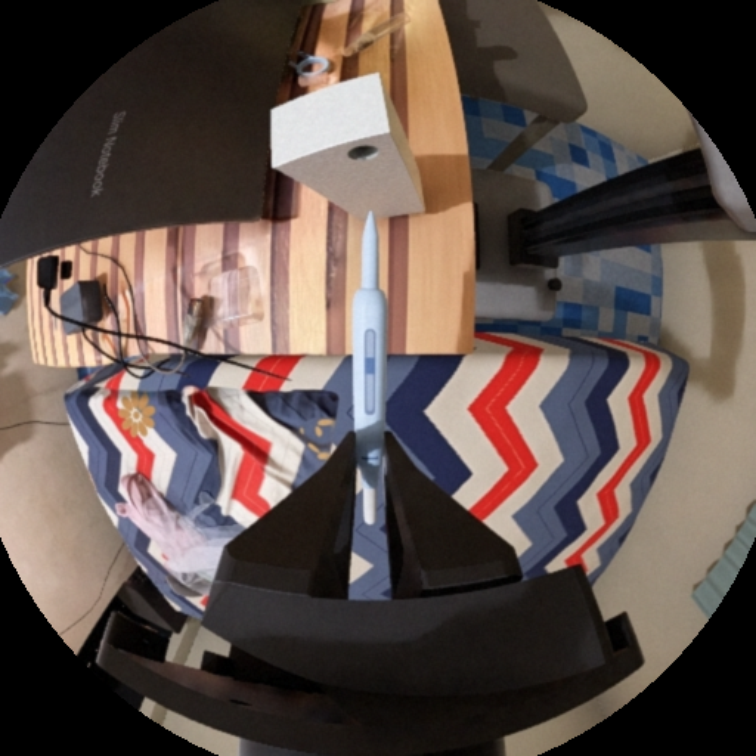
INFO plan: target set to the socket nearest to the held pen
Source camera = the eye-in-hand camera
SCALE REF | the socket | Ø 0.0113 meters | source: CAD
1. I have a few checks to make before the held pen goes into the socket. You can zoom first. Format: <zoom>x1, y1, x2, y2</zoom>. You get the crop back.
<zoom>260, 110, 480, 330</zoom>
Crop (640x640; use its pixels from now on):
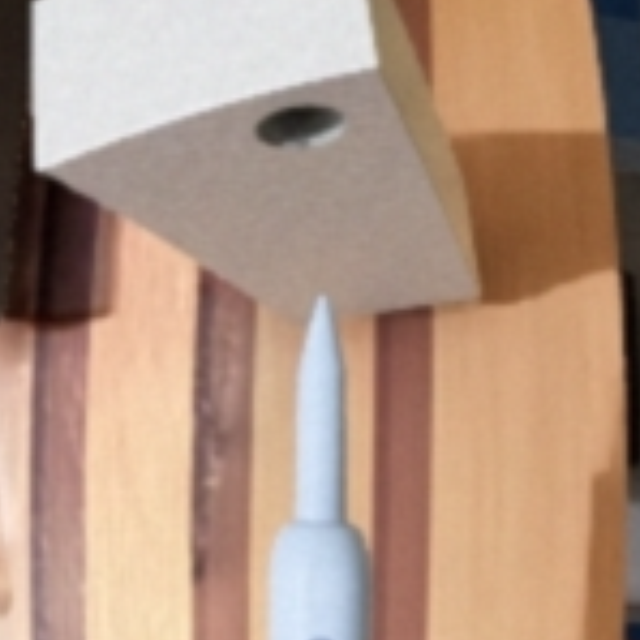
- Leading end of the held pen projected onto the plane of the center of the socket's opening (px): (301, 126)
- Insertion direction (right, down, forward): [-0.11, -0.96, -0.27]
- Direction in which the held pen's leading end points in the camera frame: [0.01, -0.94, -0.34]

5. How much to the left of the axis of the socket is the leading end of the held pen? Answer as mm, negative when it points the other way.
-0.1
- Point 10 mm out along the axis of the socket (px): (309, 194)
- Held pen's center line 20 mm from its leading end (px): (321, 461)
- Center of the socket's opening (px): (301, 127)

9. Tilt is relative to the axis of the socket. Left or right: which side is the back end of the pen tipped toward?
Left

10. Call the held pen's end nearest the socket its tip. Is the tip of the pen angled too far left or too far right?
Too far right
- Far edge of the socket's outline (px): (303, 147)

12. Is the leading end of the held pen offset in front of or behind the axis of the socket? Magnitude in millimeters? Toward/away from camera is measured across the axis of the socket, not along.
In front, 0.3 mm
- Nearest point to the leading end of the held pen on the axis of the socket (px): (322, 297)
